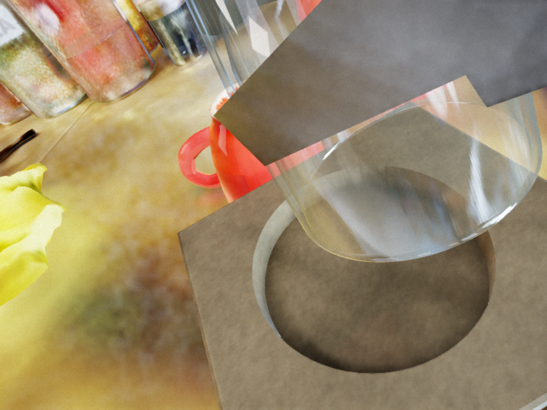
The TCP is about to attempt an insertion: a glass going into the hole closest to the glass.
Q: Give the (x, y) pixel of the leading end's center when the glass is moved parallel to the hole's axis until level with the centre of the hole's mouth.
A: [400, 191]
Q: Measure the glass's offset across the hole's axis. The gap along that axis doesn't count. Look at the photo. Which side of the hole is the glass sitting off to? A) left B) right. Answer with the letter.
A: B
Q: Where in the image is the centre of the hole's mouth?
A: [358, 248]
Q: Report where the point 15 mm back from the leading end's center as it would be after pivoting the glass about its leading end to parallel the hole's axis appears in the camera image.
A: [396, 137]
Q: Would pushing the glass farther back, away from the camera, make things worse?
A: Yes
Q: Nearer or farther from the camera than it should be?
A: farther
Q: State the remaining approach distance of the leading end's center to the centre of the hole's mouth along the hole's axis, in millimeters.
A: 10 mm
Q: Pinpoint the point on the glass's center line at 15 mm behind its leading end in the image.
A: [384, 136]
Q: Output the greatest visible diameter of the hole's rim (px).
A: 244
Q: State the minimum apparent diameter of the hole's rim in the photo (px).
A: 206
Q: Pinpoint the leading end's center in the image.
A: [399, 171]
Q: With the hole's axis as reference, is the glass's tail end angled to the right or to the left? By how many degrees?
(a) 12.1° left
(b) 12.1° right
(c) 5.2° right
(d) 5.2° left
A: a
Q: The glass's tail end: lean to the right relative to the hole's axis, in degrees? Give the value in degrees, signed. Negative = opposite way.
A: -12.1
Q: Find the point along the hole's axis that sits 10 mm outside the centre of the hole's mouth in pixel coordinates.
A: [353, 230]
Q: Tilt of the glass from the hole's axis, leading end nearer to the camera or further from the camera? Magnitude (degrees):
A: 7.5° nearer
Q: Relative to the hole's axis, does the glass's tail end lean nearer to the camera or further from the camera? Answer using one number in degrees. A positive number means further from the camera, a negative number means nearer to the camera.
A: 7.5
